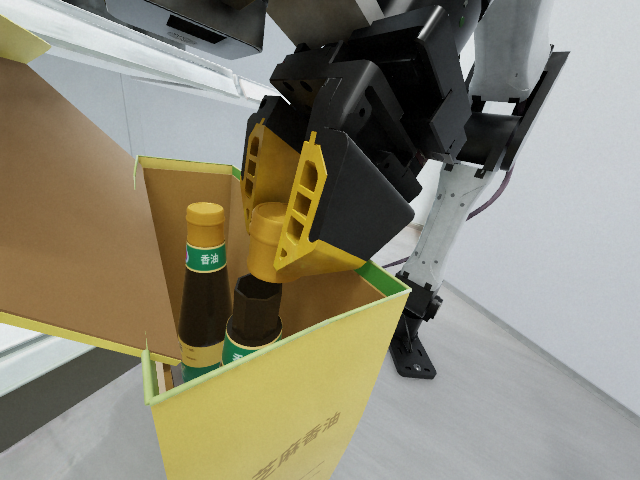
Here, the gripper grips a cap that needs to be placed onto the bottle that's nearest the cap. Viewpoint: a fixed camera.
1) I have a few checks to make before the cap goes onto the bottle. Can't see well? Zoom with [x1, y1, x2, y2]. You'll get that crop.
[200, 180, 330, 310]
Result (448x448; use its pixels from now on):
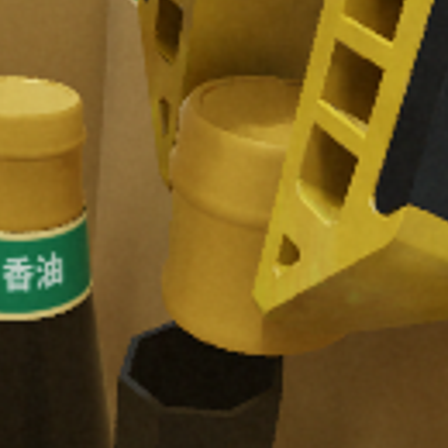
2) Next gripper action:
Move the cap 8.3 mm to the left and 4.5 mm nearer to the camera. Then guide it straight on.
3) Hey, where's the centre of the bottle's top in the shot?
(206, 362)
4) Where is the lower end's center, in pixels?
(264, 294)
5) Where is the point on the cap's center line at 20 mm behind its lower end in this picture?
(278, 190)
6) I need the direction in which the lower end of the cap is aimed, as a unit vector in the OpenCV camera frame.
[-0.19, 0.88, 0.43]
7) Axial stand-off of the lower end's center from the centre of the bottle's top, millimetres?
11.8 mm
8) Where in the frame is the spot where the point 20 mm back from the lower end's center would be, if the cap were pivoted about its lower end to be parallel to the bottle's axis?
(277, 189)
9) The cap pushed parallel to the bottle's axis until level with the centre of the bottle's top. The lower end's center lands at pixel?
(256, 350)
